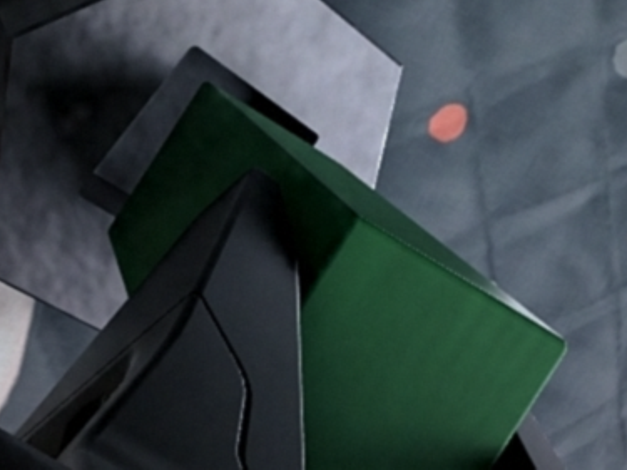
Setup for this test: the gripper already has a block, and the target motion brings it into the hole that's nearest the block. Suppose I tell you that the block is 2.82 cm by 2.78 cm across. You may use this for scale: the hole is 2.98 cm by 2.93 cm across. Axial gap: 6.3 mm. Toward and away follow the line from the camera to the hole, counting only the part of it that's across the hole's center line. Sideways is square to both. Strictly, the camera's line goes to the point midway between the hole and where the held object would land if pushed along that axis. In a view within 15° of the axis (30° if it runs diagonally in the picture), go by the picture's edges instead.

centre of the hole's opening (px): (203, 164)
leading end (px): (227, 197)
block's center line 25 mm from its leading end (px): (268, 251)
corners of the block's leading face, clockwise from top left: (203, 78), (343, 165), (249, 311), (104, 232)
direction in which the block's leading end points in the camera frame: [-0.26, -0.17, 0.95]
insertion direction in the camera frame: [-0.37, -0.32, 0.87]
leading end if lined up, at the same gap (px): (216, 180)
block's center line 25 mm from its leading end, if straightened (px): (287, 277)
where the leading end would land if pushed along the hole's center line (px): (214, 180)

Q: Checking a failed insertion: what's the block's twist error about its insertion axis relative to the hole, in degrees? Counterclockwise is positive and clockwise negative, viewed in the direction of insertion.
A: 4.1°

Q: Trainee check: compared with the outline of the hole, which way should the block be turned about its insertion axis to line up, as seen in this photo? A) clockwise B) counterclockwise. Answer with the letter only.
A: A

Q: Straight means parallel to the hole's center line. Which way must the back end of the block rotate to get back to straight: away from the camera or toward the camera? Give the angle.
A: Away from the camera, 11.7°

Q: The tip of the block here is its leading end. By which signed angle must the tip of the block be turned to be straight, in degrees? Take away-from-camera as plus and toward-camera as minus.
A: -11.7°

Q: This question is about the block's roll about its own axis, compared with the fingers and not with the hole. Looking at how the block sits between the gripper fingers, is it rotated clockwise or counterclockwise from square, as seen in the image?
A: Counterclockwise

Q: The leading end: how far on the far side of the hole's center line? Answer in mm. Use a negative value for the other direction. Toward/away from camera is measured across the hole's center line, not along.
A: 3.8

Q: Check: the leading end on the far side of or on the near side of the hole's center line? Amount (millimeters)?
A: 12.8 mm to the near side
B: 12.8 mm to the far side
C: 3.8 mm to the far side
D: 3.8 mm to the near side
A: C
